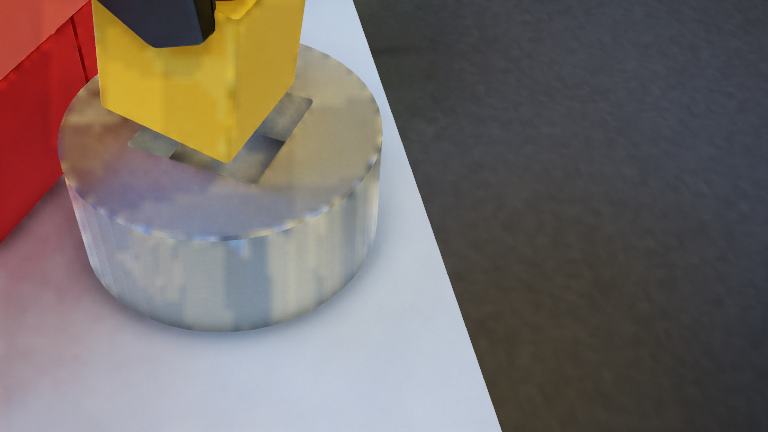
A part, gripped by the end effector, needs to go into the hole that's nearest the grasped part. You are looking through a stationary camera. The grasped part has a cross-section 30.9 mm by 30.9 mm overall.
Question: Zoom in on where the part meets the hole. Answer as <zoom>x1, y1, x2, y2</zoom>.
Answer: <zoom>10, 0, 370, 360</zoom>
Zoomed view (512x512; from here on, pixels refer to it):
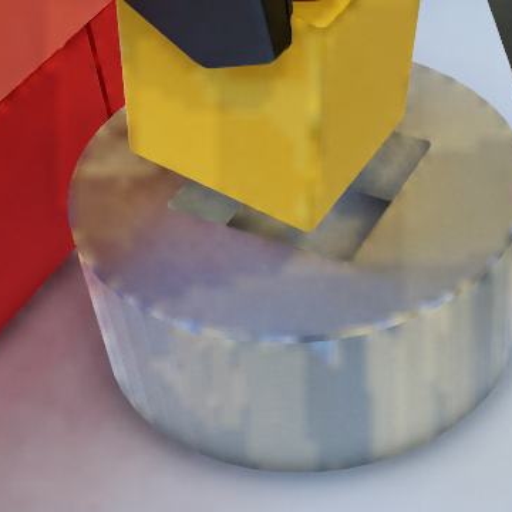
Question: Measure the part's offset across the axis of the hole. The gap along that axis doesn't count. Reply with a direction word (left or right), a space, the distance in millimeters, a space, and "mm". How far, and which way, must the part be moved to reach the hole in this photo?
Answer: right 4.1 mm
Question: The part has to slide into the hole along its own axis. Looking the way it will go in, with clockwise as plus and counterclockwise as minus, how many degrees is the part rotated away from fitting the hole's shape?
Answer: +2°
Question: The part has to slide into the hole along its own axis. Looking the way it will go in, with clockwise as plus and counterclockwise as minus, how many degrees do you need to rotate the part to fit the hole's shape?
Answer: -2°
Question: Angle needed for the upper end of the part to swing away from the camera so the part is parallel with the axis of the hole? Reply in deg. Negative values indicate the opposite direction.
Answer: 6
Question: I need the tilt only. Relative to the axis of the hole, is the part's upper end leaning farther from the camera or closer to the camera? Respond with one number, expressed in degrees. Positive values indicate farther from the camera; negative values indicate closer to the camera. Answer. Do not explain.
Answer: -6
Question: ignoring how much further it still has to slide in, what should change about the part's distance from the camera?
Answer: make it farther
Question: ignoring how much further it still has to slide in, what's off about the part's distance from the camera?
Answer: it's too close
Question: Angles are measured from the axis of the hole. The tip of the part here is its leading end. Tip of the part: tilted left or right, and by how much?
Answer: Left by 7°
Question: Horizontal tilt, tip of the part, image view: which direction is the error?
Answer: Left
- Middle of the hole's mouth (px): [303, 173]
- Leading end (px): [272, 132]
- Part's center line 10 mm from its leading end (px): [273, 83]
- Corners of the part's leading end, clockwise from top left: [126, 151], [238, 41], [406, 115], [310, 235]
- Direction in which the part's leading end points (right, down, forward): [-0.19, 0.62, 0.76]
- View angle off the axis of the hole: 50 degrees
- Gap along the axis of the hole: 9.3 mm
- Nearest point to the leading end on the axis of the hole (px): [298, 127]
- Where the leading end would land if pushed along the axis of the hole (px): [278, 178]
